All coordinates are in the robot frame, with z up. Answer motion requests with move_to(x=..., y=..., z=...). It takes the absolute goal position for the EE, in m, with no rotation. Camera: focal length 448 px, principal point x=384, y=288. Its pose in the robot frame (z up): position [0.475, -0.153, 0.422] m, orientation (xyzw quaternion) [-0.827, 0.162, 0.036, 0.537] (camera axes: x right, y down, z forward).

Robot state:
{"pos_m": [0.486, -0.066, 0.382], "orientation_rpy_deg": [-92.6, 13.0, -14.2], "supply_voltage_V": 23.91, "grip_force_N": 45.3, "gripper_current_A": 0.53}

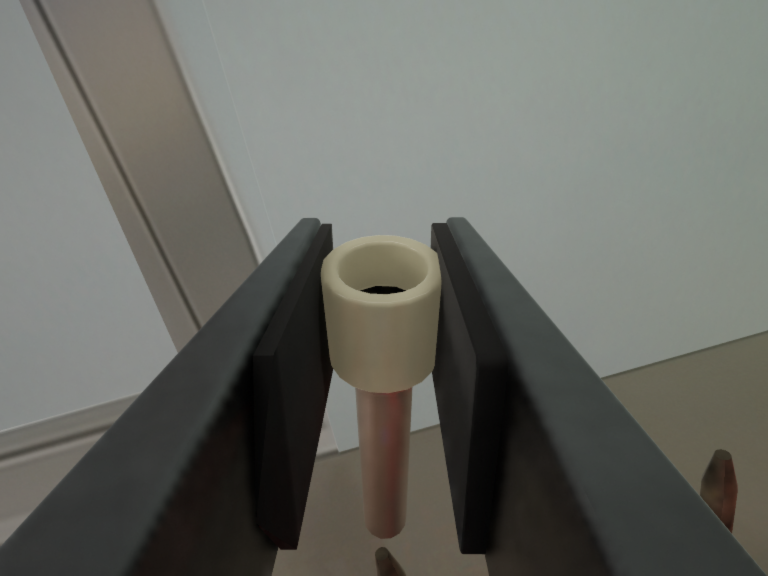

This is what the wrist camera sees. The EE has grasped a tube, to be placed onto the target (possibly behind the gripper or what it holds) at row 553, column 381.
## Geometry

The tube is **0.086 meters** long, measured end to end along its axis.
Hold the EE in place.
move_to(x=0.486, y=-0.066, z=0.382)

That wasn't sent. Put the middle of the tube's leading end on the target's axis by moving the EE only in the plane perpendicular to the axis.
move_to(x=0.482, y=-0.071, z=0.382)
